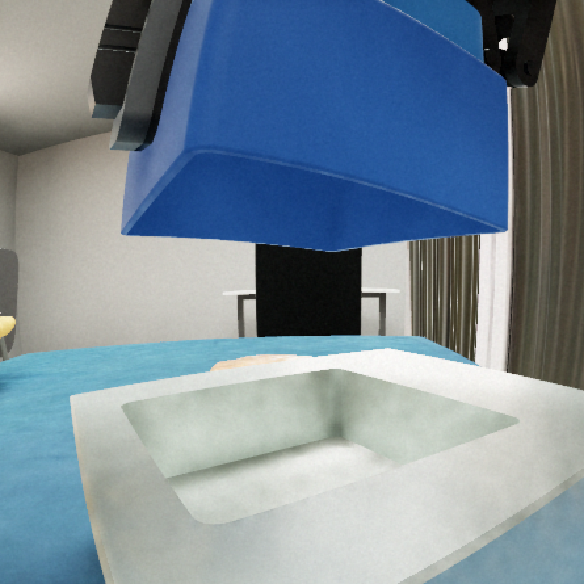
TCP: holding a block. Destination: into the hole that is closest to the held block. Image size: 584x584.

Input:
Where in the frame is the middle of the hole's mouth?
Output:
[300, 410]
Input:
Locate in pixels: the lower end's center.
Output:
[294, 221]
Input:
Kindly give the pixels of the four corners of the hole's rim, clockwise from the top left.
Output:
[118, 404], [337, 367], [526, 420], [202, 530]
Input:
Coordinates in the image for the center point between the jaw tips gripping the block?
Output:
[293, 164]
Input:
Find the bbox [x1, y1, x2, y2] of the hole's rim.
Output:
[118, 367, 526, 530]
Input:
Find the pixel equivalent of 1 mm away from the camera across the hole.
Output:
1.4
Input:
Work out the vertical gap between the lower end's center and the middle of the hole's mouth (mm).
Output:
40
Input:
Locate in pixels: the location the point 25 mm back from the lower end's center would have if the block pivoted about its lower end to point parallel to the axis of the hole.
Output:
[296, 114]
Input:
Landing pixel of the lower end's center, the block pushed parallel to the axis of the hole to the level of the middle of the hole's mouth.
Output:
[296, 402]
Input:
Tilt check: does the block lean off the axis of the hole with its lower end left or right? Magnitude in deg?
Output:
2.9° left
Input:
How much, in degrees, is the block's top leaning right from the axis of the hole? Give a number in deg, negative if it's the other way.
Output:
2.9
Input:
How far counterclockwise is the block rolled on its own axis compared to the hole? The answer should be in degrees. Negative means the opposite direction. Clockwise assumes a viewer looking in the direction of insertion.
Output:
-0.3
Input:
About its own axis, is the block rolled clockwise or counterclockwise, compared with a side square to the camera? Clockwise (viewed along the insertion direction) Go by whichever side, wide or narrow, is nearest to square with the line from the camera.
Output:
counterclockwise
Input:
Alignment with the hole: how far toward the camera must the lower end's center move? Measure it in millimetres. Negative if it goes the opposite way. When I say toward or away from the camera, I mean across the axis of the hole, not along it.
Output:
7
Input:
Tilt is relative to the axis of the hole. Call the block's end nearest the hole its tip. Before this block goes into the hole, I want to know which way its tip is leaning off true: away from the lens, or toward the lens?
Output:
Toward the lens
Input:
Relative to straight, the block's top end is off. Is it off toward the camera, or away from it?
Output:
away
